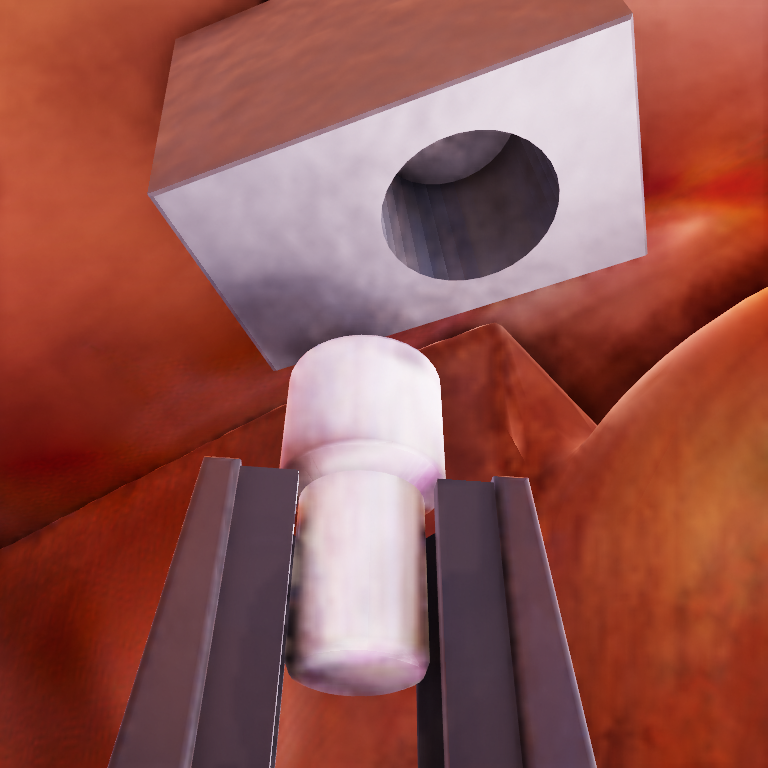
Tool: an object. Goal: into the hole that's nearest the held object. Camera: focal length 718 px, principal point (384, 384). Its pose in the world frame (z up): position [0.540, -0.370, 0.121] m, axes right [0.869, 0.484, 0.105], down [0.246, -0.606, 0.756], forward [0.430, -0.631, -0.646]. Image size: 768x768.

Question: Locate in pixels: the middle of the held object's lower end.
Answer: (365, 383)
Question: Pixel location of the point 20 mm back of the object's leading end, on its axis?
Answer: (362, 490)
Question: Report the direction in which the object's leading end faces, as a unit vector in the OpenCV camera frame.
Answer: [0.01, -0.77, 0.64]
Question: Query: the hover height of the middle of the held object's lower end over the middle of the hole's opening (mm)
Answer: 13.5
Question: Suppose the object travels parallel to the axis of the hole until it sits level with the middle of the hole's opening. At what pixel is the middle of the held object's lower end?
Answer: (358, 324)
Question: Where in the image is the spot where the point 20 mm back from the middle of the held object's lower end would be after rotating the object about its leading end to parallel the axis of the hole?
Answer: (377, 488)
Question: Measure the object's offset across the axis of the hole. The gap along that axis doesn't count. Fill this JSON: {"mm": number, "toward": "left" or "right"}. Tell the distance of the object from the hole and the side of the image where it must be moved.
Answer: {"mm": 21.3, "toward": "right"}
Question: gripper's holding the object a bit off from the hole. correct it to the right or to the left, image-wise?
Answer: to the right
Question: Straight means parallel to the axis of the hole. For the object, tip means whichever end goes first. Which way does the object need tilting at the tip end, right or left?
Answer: Left
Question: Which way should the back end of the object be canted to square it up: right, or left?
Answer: It should be canted right.
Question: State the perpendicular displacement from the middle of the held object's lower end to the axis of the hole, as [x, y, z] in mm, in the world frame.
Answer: [4.6, 28.0, 0.0]
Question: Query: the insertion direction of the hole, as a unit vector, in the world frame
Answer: [0.00, 0.00, -1.00]
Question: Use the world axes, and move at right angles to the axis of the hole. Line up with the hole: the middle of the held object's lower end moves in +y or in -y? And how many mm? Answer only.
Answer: 28.0 mm +y
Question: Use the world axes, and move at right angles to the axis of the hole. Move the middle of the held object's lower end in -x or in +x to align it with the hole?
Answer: +x
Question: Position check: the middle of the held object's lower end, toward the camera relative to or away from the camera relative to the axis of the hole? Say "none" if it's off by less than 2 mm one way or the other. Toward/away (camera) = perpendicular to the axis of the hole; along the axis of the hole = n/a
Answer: Away
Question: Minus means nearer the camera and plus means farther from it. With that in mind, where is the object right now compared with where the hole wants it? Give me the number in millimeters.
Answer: +18.8 mm
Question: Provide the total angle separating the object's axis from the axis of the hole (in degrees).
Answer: 6
